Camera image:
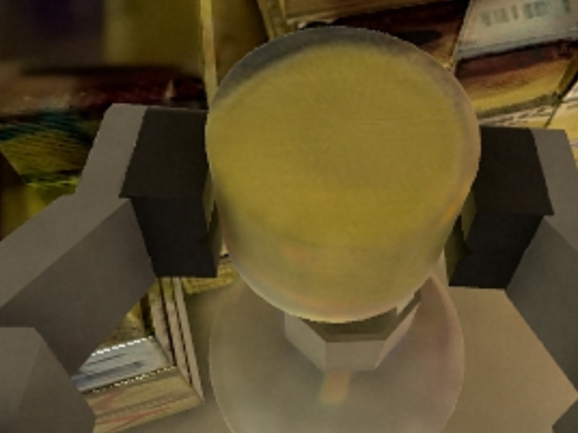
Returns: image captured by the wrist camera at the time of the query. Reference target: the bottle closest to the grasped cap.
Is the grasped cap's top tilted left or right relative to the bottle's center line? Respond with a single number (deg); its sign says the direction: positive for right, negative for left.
0

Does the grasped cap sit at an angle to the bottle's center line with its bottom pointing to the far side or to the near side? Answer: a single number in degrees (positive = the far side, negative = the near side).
-1

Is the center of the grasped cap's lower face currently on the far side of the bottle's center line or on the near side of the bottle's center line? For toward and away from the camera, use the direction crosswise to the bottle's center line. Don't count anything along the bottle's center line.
Near side

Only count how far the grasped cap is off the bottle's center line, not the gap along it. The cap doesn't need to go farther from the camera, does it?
Yes, it does.

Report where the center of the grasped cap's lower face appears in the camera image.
x=334, y=219

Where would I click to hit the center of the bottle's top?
x=351, y=275

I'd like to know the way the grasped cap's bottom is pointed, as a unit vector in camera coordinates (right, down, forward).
[-0.08, 0.53, 0.84]

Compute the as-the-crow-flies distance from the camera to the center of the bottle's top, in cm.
12.1 cm

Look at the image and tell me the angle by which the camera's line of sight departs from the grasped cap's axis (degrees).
29°

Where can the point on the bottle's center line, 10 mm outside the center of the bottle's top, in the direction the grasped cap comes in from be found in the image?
x=355, y=253

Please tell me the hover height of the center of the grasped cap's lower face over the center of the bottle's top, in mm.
27.4 mm

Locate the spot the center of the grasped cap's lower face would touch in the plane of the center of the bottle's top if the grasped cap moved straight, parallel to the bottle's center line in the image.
x=327, y=286

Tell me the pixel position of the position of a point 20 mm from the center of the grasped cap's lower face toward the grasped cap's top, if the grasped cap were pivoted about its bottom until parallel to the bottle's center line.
x=342, y=145
